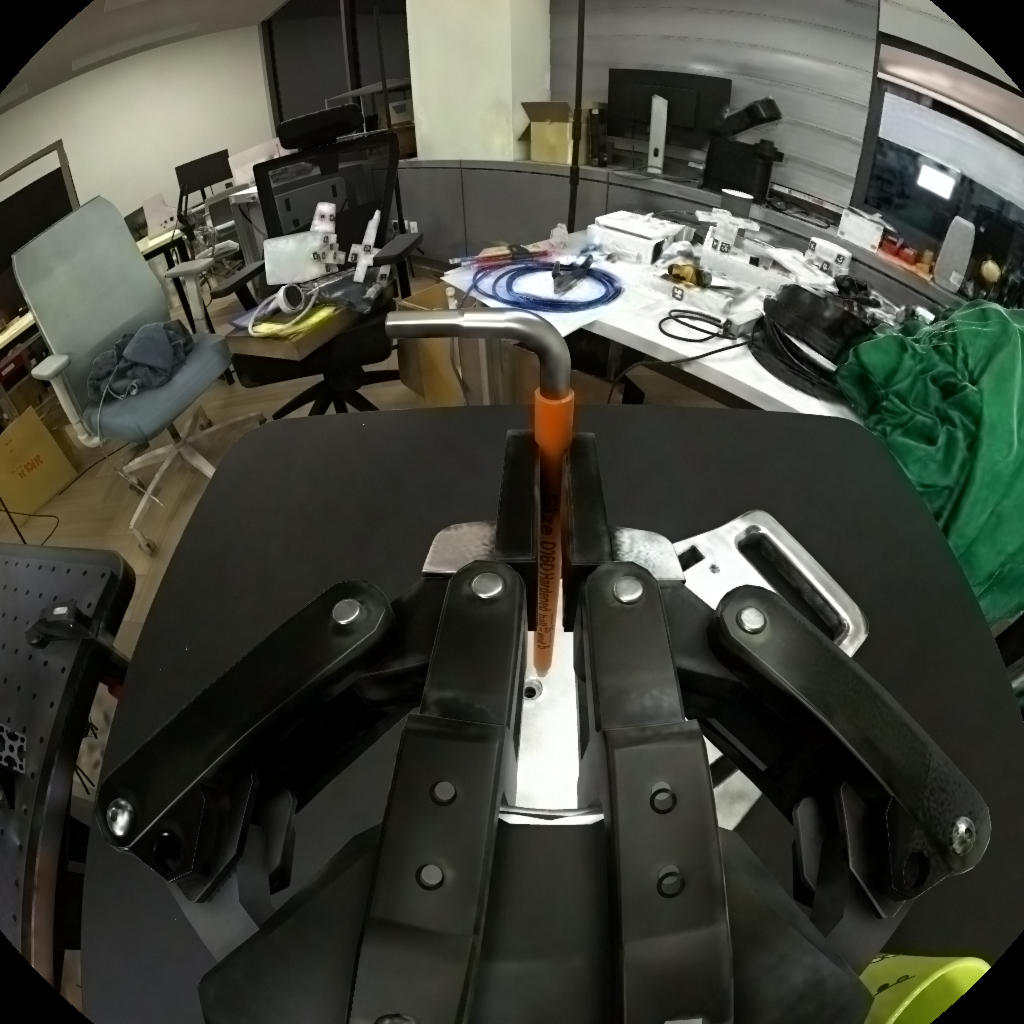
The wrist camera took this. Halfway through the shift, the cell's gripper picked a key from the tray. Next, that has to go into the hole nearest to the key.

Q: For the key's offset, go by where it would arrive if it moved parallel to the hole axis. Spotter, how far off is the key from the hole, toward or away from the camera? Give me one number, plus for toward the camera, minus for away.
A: +4.5 mm

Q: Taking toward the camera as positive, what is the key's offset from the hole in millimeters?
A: 4.5 mm

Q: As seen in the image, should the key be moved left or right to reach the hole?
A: Left

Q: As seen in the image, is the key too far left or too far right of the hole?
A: Too far right
